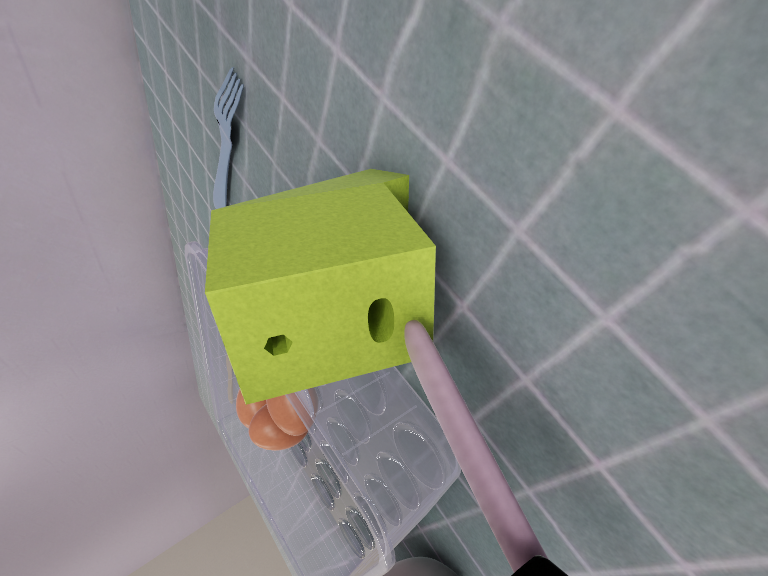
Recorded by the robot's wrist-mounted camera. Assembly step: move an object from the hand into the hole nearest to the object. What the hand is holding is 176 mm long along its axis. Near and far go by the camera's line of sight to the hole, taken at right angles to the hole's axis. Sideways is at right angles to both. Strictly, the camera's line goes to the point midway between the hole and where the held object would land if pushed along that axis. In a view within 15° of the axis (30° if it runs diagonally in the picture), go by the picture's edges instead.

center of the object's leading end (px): (409, 326)
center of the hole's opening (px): (381, 321)
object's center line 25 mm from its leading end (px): (438, 384)
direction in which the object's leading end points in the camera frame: [-0.29, -0.60, 0.75]
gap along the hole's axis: 2.0 mm
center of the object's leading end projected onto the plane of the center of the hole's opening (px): (407, 323)
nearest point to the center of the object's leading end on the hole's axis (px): (383, 325)
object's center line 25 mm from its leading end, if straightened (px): (439, 381)
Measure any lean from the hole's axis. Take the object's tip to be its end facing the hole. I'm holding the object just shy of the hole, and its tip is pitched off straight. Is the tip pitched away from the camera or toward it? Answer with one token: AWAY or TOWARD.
TOWARD
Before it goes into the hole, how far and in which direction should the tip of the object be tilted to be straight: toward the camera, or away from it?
3° away from the camera
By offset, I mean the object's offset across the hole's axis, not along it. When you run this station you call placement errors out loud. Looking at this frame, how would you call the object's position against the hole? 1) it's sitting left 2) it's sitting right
2
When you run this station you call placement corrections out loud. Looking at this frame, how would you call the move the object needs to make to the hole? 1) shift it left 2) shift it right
1
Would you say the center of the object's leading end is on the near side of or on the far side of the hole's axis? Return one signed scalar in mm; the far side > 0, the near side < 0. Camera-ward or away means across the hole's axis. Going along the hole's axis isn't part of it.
6.1
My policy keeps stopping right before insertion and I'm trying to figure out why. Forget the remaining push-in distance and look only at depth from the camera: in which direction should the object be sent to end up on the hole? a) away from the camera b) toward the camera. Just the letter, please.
b
